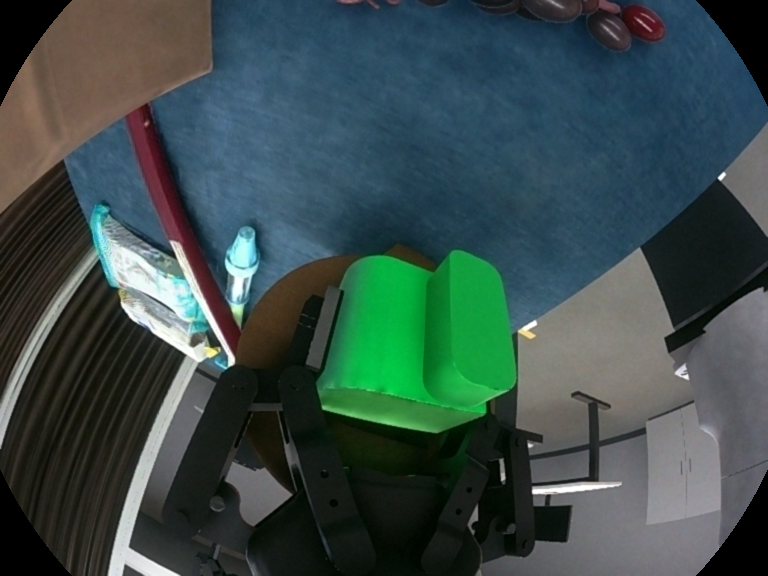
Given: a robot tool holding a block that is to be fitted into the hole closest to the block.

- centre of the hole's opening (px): (387, 375)
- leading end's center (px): (384, 361)
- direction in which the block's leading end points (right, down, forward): [-0.37, 0.57, 0.73]
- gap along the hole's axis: 7 mm
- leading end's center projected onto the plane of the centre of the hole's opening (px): (378, 365)
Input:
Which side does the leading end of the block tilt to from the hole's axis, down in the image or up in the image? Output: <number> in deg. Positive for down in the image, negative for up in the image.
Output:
5
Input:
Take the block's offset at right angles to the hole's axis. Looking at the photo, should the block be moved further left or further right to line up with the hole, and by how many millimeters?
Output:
Further right, 5 mm
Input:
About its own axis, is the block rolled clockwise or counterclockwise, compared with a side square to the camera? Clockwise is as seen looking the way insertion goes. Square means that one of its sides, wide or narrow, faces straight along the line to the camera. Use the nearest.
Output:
counterclockwise
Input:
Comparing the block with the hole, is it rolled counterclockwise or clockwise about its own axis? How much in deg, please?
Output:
counterclockwise, 5°
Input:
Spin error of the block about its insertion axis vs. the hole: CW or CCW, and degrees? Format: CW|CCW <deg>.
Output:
CCW 5
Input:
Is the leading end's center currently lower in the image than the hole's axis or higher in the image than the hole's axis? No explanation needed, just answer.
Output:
higher
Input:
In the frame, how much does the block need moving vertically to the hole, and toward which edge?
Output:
4 mm, toward the bottom edge
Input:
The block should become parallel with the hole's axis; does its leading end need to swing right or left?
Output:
left
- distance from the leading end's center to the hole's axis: 7 mm
